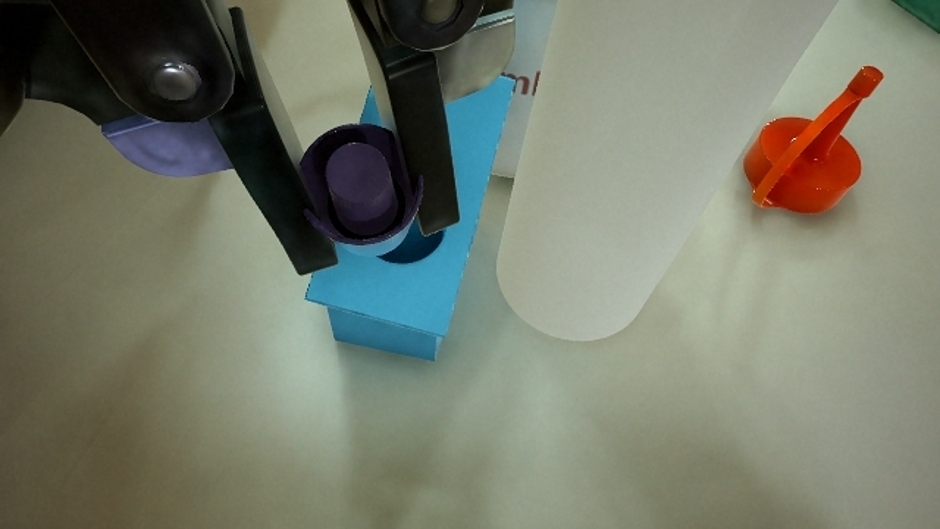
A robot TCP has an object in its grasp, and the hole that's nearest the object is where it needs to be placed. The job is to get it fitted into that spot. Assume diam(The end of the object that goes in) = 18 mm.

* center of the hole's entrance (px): (401, 218)

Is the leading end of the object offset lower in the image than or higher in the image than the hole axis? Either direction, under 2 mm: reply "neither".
lower

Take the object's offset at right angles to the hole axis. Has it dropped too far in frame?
Yes
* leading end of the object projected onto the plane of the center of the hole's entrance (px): (377, 239)

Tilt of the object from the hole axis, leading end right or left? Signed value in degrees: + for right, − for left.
0.2
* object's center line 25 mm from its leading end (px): (359, 178)
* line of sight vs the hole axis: 10.9°
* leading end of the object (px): (370, 216)
